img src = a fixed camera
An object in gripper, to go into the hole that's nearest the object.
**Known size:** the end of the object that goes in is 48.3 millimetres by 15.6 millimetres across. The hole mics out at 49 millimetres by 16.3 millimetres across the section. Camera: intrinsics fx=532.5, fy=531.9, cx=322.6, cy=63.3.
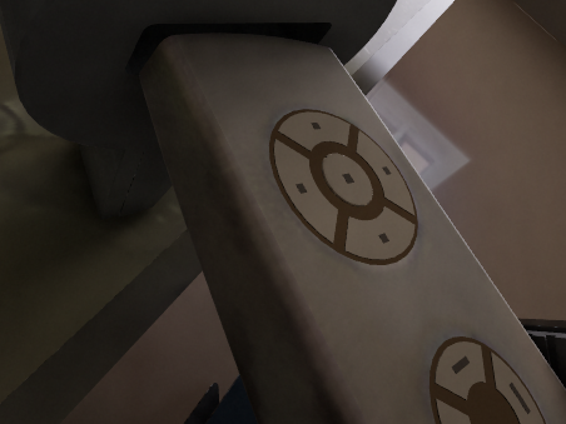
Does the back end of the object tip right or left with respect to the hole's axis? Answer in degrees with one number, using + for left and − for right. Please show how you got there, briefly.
Leading end at (242,52)
50 mm back along its center line: (349,259)
If it were straight, that would be at (344,263)
The difference has a component of 6.0 px right
At about 5.46 px/mm, that's 6.0 / 5.46 = 1.1 mm
Its back end leans asin(1.1 / 50) = 1° that way, so its leading end points left
Answer: -1

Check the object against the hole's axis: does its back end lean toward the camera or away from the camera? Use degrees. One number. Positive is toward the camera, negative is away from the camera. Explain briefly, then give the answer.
If it were straight, the object would be seen about 60° from end-on
It's seen about 58° from end-on
Its back end leans 60 - 58 = 2° toward the camera, so its leading end points away from the camera
Answer: 2

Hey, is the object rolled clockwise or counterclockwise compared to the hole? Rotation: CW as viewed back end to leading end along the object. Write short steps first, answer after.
Across its leading end, its midline runs from (228,71) to (257,33)
Matched to the hole, that would run from (231,71) to (254,33)
So it's rolled about 7° clockwise
Answer: clockwise
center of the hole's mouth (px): (238,46)
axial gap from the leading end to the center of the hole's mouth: 2.1 mm
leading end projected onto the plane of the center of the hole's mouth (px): (239,45)
